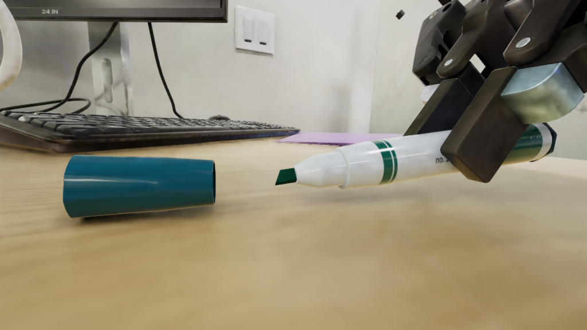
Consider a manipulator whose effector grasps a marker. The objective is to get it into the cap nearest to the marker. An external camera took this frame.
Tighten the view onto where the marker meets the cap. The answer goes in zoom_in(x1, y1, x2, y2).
zoom_in(190, 100, 360, 270)
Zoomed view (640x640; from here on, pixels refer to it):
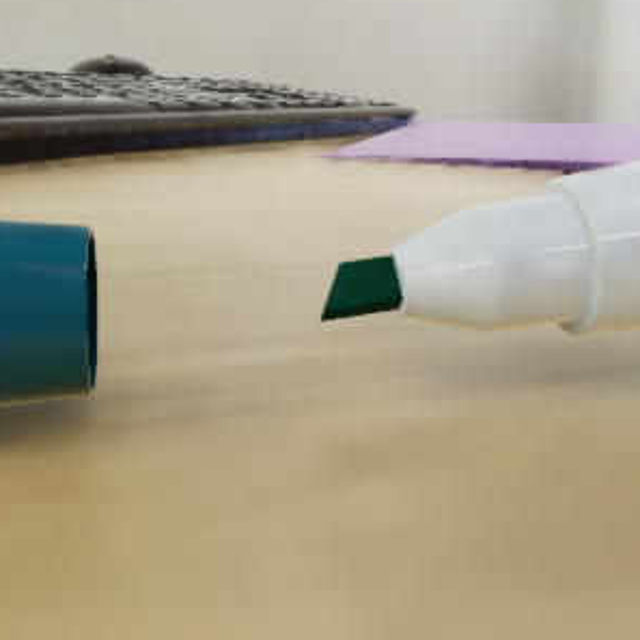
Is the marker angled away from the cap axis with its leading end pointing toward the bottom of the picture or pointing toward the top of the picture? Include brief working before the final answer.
Leading end at (318, 303)
30 mm back along its center line: (615, 258)
If it were straight, that would be at (617, 295)
The difference has a component of 37.3 px toward the top of the picture
At about 10.13 px/mm, that's 37.3 / 10.13 = 3.7 mm
Its tail end leans asin(3.7 / 30) = 7° that way, so its leading end points toward the bottom of the picture
Answer: Down
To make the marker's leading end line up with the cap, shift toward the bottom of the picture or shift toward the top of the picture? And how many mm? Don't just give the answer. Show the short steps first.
Leading end at (318, 303), cap at (92, 310)
Gap along the axis ≈ 19.4 mm
Pushed straight in, it lands at (95, 309)
Its miss has a component of 0.4 px toward the top of the picture
Scale that way ≈ 11.92 px/mm
Offset = 0.4 / 11.92 = 0.0 mm
Answer: 0.0 mm
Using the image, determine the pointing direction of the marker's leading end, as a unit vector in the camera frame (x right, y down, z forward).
[-0.96, 0.13, -0.24]
